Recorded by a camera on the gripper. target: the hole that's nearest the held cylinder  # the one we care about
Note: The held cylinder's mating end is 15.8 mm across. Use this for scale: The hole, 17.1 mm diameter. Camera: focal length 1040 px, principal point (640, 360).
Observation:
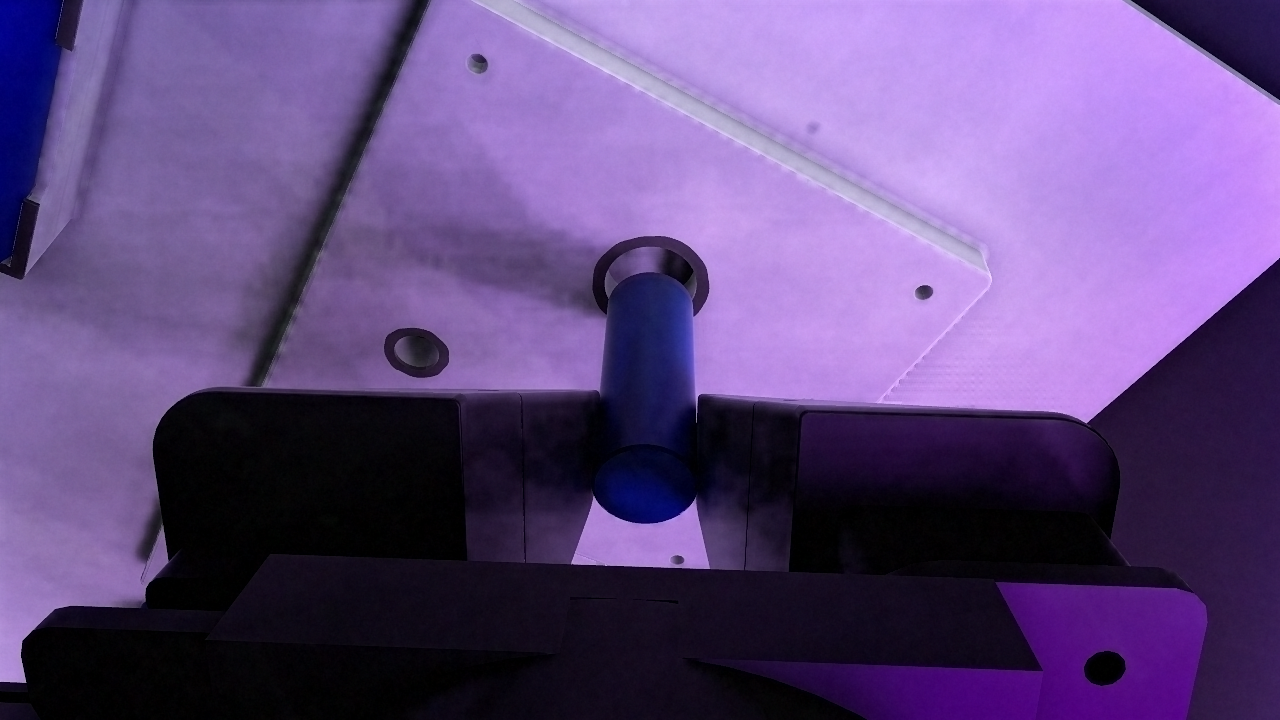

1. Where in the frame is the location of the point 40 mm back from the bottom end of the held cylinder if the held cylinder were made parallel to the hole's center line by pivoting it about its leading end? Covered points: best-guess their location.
(647, 462)

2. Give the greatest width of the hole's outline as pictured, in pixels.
92 px

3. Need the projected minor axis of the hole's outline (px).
74 px

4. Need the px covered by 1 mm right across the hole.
5.4

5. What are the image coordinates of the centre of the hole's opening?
(650, 285)

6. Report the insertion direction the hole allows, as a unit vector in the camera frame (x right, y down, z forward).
[0.02, -0.64, 0.76]

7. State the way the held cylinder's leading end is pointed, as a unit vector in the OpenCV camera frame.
[0.02, -0.58, 0.81]

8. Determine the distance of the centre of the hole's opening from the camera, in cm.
19.4 cm

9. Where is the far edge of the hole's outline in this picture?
(649, 321)

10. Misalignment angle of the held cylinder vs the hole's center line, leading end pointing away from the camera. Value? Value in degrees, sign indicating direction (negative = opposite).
5

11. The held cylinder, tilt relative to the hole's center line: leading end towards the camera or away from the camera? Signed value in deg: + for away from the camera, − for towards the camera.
5

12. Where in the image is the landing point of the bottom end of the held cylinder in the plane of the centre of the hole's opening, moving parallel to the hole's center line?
(650, 297)

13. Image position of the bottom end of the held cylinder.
(650, 307)

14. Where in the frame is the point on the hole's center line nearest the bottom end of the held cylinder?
(650, 295)

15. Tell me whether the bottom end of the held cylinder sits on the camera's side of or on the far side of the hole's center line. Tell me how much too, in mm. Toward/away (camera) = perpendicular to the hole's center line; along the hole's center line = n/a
far side, 2.8 mm

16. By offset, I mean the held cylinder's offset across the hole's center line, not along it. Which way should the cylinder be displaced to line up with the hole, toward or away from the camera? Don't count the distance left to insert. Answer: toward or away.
toward

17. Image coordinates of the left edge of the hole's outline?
(604, 284)
